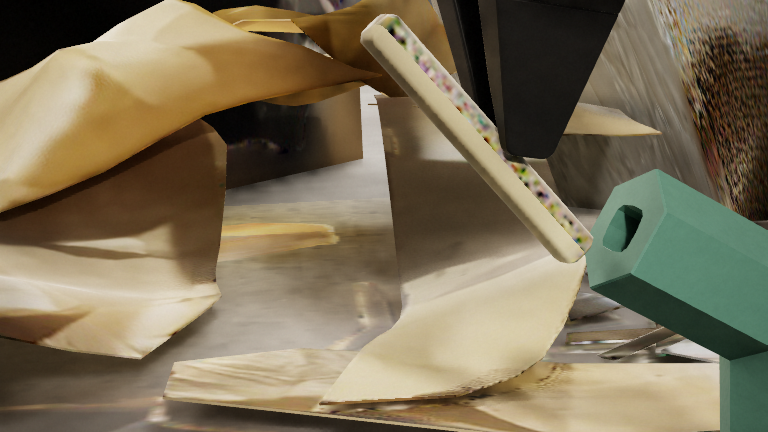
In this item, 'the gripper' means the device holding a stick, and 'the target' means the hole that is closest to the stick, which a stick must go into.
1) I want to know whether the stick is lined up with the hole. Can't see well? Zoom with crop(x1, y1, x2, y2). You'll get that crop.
crop(390, 122, 700, 432)
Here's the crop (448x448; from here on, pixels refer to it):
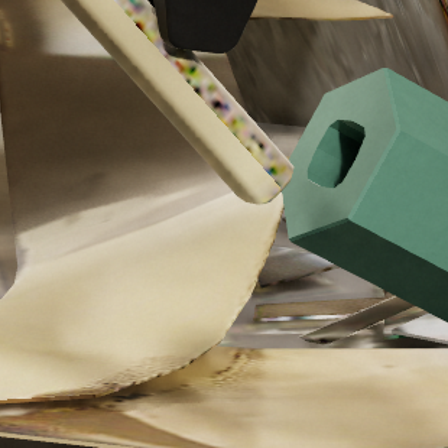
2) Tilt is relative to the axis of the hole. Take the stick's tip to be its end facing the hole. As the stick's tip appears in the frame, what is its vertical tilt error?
Tip tilted down
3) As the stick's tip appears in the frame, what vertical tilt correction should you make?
Tip tilted up
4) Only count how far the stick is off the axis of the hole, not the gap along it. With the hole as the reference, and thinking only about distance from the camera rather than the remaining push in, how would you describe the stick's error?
Further from the camera than the target
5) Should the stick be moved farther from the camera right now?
No
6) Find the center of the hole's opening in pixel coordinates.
x=335, y=153
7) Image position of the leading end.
x=270, y=187
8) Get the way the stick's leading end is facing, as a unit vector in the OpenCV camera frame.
[0.65, 0.69, 0.31]
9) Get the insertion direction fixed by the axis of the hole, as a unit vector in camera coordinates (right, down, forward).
[0.84, 0.43, 0.33]
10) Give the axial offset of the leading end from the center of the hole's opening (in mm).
6 mm
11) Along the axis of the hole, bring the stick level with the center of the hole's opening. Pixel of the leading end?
x=300, y=203
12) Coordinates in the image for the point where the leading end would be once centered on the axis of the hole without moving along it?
x=306, y=137
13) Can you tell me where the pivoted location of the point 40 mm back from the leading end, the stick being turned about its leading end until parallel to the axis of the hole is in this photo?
x=58, y=76
